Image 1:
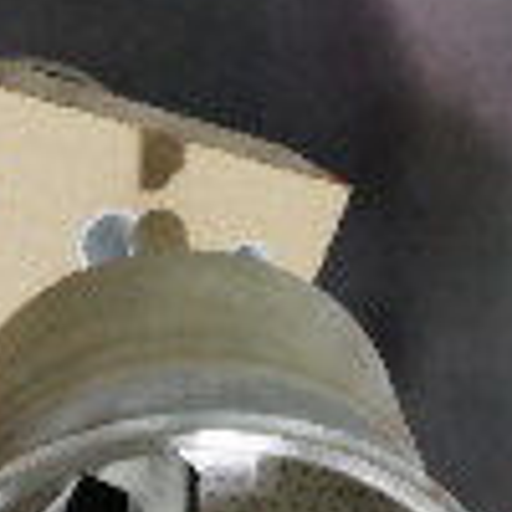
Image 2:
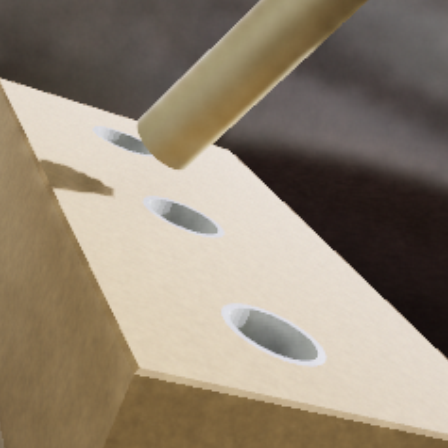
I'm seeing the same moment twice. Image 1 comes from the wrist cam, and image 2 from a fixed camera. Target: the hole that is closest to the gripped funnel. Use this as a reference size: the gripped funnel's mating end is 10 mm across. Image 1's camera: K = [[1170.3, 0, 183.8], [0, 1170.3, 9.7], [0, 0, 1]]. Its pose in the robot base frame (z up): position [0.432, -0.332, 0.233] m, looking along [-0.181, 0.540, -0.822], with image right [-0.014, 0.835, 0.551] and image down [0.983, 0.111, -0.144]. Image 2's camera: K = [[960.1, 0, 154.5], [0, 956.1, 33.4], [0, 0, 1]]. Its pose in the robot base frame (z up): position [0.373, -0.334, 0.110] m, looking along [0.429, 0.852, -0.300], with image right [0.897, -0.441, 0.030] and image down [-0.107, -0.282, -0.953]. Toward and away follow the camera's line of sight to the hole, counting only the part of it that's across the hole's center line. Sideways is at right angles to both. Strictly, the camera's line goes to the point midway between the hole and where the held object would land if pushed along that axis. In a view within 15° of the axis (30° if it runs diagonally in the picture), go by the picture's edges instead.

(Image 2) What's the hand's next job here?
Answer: Swing the gripped funnel's rear end 22° left and 16° away from the camera, pivoting on its leading end. Shift the gripped funnel 7 mm right and 1 mm toward the camera. Then push it straight in.
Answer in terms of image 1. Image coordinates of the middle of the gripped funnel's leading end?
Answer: x=160, y=234
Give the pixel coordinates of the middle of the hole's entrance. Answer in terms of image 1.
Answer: x=109, y=241
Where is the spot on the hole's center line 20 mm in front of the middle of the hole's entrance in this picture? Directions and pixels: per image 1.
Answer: x=162, y=289
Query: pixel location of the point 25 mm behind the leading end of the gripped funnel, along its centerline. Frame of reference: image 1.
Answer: x=166, y=312
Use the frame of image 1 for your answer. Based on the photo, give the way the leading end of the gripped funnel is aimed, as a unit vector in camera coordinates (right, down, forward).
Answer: [-0.06, -0.31, 0.95]
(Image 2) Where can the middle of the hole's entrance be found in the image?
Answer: x=183, y=216
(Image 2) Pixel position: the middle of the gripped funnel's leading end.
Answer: x=163, y=143
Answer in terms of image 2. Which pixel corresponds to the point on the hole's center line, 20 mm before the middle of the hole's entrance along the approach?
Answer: x=235, y=92
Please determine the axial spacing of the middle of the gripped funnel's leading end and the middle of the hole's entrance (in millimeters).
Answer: 9 mm
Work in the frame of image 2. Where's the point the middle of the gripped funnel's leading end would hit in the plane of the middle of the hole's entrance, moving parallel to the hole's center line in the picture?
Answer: x=141, y=196
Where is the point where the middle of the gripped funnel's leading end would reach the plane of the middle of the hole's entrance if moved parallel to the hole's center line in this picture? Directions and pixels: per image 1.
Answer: x=136, y=214
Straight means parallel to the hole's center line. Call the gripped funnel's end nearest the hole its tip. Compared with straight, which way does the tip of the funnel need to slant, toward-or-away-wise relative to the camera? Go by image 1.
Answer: Toward the camera
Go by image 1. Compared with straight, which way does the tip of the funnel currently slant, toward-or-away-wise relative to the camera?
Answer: Away from the camera
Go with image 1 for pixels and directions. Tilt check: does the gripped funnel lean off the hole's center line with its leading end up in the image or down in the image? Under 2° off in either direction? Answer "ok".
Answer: up
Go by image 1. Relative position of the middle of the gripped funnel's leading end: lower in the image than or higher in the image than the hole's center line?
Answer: higher
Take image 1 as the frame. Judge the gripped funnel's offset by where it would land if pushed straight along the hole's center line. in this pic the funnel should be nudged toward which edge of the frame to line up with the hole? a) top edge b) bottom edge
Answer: b
